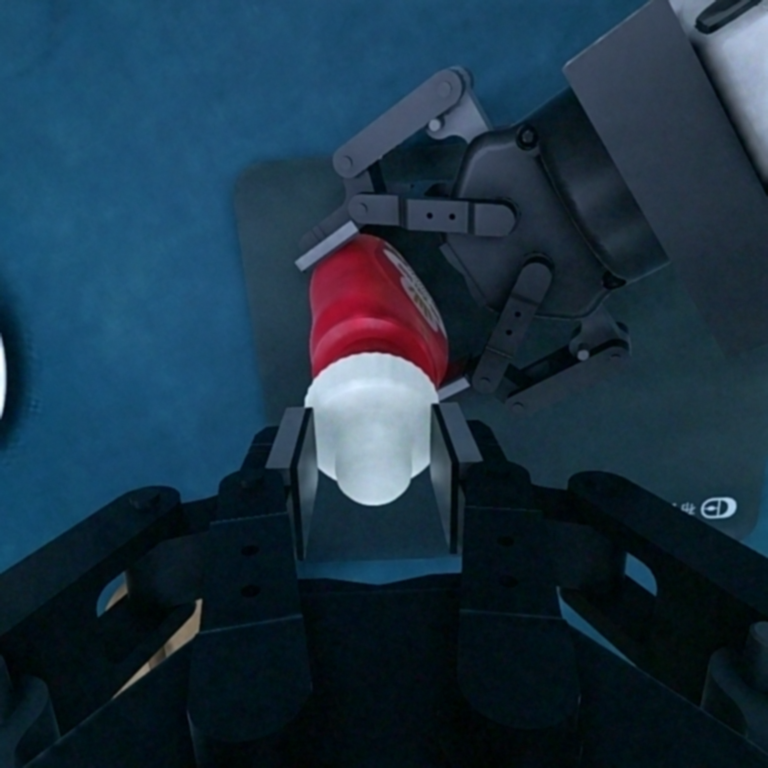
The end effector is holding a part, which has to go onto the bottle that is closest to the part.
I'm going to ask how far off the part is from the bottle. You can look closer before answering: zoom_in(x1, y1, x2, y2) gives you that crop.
zoom_in(260, 280, 500, 520)
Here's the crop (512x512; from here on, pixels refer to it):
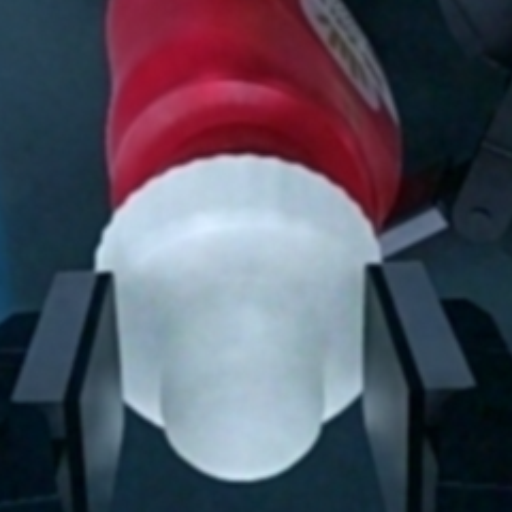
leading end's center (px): [239, 276]
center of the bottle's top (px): [237, 238]
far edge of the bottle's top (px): [226, 328]
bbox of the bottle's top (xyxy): [139, 143, 335, 327]
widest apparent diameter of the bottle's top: 197 px
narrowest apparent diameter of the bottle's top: 183 px
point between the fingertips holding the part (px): [242, 360]
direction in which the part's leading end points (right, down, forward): [-0.03, -0.55, 0.83]
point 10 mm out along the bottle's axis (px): [234, 261]
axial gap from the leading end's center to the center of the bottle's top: 22.2 mm
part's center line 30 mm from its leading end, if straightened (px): [226, 375]
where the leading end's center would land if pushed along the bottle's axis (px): [245, 222]
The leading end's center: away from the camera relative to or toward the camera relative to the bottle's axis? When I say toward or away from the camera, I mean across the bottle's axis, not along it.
toward
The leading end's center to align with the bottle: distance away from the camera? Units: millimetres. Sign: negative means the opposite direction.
2.7
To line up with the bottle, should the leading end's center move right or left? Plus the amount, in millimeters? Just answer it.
left, 0.9 mm
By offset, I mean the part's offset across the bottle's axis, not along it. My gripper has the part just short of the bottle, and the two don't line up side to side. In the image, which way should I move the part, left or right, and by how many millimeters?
Left, 0.9 mm
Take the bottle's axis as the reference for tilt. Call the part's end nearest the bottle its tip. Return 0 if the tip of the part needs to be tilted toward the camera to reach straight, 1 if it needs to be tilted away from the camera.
1
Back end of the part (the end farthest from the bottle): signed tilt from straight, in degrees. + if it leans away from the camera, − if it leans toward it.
13.6°
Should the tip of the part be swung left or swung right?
It should be swung right.
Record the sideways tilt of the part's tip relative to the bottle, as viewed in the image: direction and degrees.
Left, 5.2°
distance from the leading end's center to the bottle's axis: 2.9 mm
